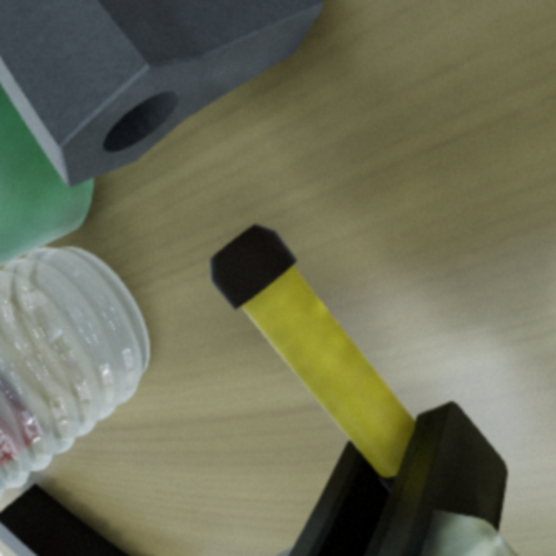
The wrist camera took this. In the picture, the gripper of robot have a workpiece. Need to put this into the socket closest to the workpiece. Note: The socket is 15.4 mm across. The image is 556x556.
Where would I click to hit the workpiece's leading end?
[232, 242]
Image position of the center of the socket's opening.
[141, 122]
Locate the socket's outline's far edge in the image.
[150, 134]
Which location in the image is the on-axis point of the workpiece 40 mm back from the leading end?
[373, 419]
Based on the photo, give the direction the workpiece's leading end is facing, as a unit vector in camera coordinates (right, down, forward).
[-0.62, -0.78, 0.03]
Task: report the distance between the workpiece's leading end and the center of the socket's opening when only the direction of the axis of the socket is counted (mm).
25.0 mm
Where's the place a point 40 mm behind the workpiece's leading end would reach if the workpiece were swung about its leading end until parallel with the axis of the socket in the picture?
[372, 420]
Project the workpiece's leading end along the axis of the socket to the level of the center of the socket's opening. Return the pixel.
[146, 128]
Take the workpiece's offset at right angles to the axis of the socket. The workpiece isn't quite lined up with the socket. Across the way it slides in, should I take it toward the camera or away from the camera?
toward
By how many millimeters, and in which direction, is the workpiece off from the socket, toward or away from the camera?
4.0 mm away from the camera
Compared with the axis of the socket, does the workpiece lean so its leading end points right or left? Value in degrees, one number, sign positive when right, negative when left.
-0.5
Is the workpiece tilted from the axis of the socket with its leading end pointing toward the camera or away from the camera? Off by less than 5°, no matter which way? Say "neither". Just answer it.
neither
